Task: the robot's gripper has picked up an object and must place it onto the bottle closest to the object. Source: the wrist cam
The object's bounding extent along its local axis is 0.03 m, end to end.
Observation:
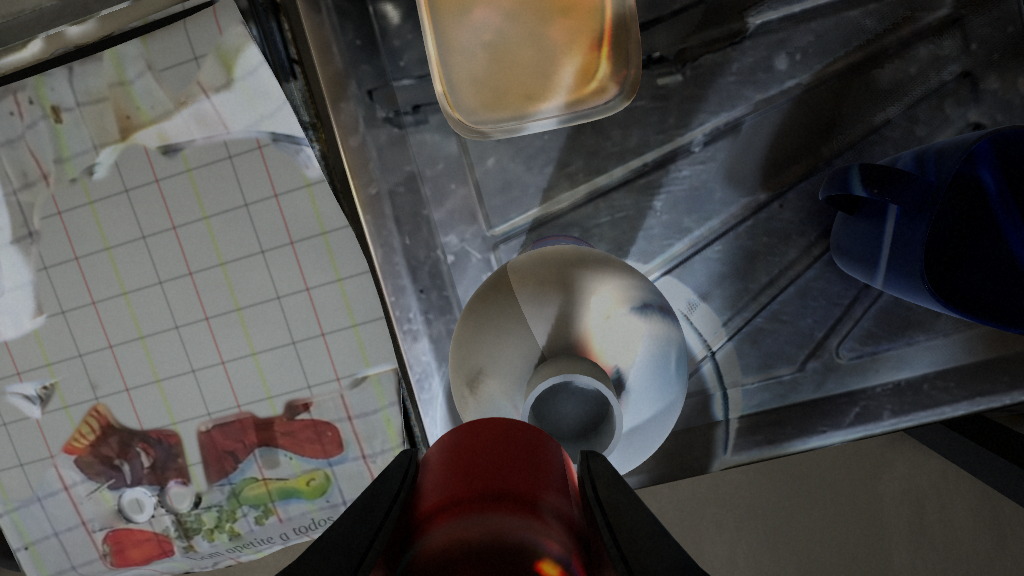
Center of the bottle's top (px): [571, 423]
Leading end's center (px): [496, 487]
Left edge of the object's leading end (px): [415, 485]
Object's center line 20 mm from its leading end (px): [494, 572]
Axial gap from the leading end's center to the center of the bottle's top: 27 mm
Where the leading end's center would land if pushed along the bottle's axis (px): [509, 426]
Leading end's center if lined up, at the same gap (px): [576, 483]
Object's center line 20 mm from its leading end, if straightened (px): [481, 560]

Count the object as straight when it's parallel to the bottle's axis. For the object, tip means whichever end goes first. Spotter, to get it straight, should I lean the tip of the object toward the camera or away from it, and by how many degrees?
Away from the camera, 4.7°

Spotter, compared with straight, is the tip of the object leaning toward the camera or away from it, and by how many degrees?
Toward the camera, 4.7°

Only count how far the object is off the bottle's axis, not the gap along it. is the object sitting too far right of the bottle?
no

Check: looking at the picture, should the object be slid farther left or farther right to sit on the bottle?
Farther right

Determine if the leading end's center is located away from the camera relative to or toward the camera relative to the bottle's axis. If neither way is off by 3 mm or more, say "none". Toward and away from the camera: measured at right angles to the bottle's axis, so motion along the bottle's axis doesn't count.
none

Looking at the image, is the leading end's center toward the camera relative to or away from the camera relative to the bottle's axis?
Away

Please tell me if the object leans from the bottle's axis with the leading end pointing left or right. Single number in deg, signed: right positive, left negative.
-5.1
